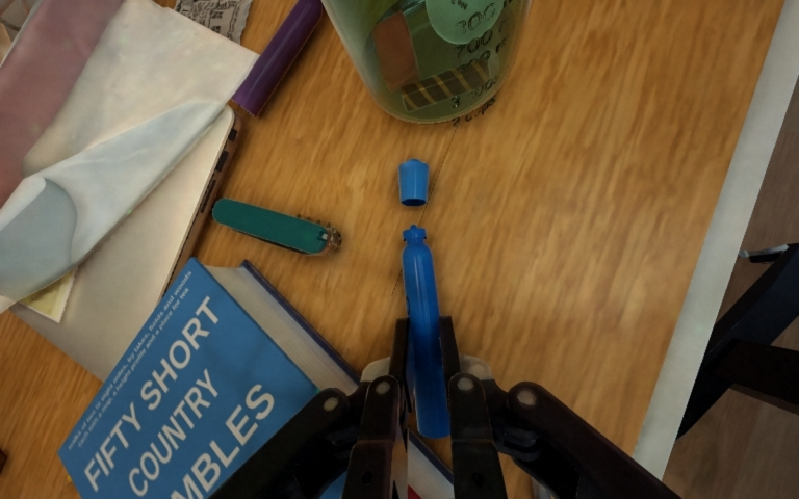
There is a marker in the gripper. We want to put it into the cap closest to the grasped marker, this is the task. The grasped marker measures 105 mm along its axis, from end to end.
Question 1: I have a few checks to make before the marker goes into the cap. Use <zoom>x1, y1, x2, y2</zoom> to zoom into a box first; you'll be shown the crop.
<zoom>350, 170, 490, 310</zoom>
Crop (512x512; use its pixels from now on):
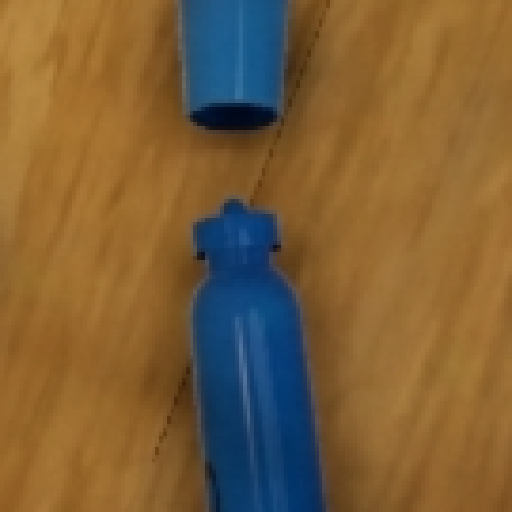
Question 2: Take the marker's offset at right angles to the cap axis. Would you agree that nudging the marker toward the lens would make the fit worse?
Yes
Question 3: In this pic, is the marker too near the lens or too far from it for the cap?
Too near
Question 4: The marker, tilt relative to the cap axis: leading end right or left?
Left
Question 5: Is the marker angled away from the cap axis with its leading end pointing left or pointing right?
Left
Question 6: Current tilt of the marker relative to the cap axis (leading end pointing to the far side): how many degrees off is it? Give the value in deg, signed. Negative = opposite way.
-1
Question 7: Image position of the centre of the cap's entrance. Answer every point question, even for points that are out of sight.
(233, 117)
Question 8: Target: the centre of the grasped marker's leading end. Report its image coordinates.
(232, 197)
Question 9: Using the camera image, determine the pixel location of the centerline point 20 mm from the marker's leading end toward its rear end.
(247, 330)
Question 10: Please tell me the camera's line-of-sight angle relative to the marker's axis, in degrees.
78
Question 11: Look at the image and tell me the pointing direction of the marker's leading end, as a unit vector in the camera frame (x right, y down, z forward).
[-0.11, -0.99, 0.11]
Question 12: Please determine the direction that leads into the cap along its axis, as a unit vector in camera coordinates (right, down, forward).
[0.01, -0.99, 0.13]
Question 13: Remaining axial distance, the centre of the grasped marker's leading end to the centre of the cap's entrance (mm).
14.8 mm
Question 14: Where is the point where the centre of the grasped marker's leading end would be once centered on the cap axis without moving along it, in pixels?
(232, 208)
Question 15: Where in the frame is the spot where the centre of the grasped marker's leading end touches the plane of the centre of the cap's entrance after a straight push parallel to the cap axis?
(232, 102)
